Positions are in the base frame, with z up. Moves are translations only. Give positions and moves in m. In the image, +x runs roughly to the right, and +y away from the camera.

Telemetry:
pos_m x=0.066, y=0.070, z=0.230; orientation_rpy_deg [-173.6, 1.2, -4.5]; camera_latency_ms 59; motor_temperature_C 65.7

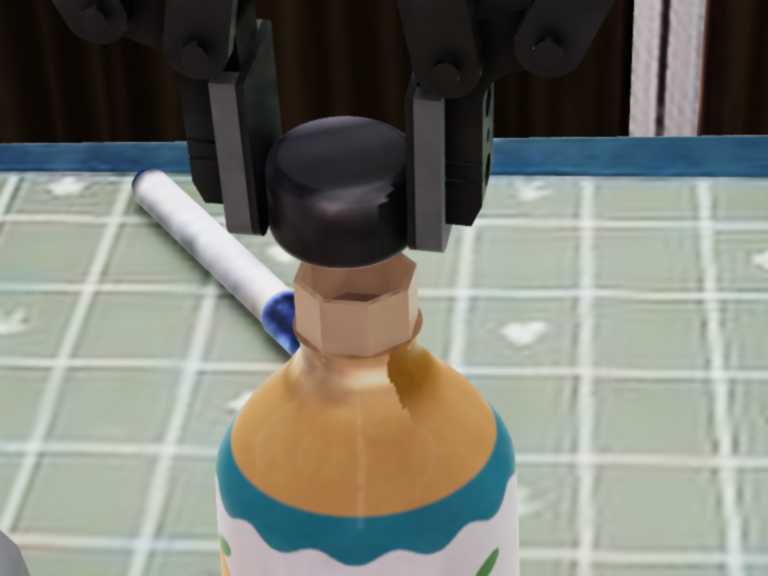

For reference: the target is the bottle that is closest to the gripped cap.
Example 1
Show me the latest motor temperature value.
65.7 C
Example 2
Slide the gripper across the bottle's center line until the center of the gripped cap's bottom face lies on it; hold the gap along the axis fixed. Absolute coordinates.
x=0.068, y=0.066, z=0.230
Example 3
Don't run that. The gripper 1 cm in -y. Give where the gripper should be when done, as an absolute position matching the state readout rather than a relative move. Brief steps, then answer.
Now at x=0.066, y=0.070, z=0.230
Move by x=0.000, y=-0.010, z=0.000
x: 0.066 + 0.000 = 0.066
y: 0.070 - 0.010 = 0.060
z: 0.230 + 0.000 = 0.230
So: x=0.066, y=0.060, z=0.230
